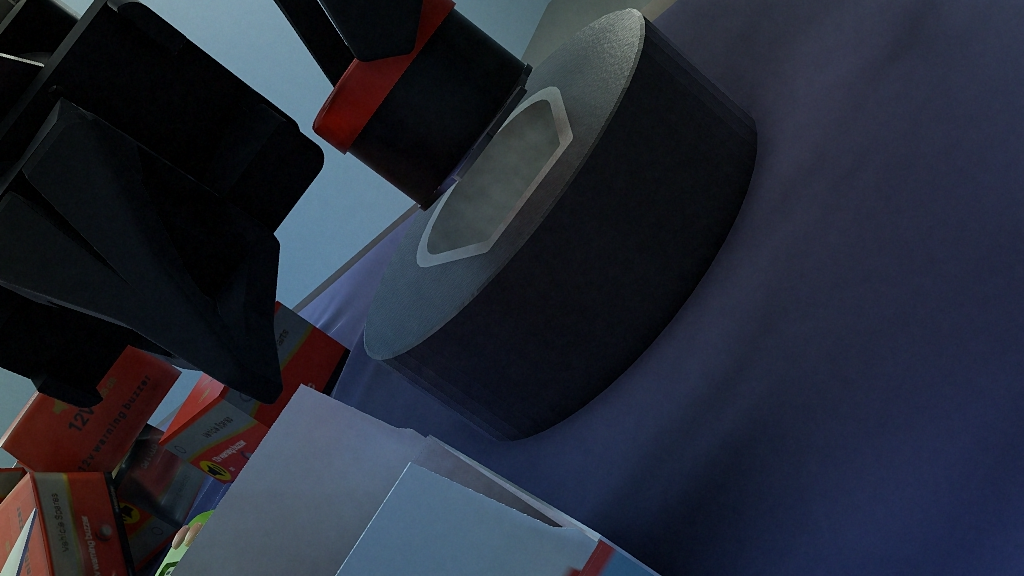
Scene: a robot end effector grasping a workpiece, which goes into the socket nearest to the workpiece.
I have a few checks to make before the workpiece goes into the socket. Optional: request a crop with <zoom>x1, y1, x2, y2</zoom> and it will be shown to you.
<zoom>340, 10, 680, 350</zoom>
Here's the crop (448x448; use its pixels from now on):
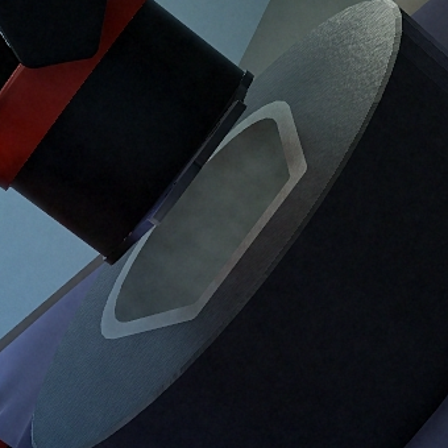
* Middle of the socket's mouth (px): [201, 222]

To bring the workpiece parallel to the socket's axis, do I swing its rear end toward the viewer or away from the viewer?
Toward
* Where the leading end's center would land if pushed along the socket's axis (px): [220, 198]

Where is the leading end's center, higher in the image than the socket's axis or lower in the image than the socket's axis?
Higher
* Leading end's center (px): [184, 169]
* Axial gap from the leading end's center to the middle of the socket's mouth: 9.8 mm
